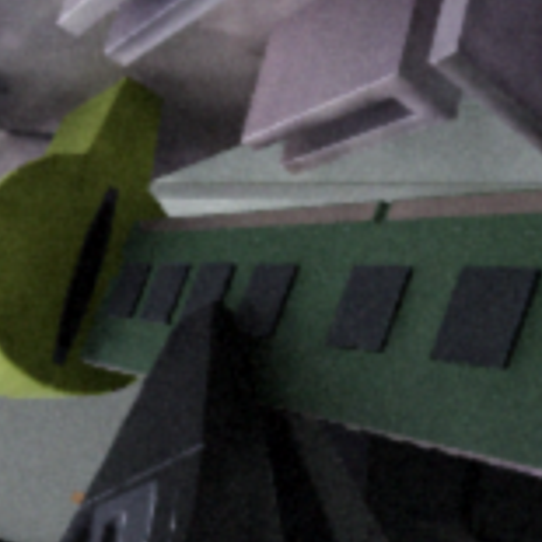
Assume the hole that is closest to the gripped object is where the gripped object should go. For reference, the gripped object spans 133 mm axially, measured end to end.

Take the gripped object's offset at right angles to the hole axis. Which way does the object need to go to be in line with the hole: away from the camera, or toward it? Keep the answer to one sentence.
It needs to go toward the camera.

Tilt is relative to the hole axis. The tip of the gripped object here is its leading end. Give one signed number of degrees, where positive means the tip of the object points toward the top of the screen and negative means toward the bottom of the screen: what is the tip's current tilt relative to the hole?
7.6

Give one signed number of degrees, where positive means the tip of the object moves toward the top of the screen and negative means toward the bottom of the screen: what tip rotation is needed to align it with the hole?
-7.6

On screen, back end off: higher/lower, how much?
Lower, 7.6°

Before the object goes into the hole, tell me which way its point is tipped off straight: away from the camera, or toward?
Away

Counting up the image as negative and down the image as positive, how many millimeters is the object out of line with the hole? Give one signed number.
+4.5 mm

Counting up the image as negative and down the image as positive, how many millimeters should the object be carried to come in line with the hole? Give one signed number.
-4.5 mm
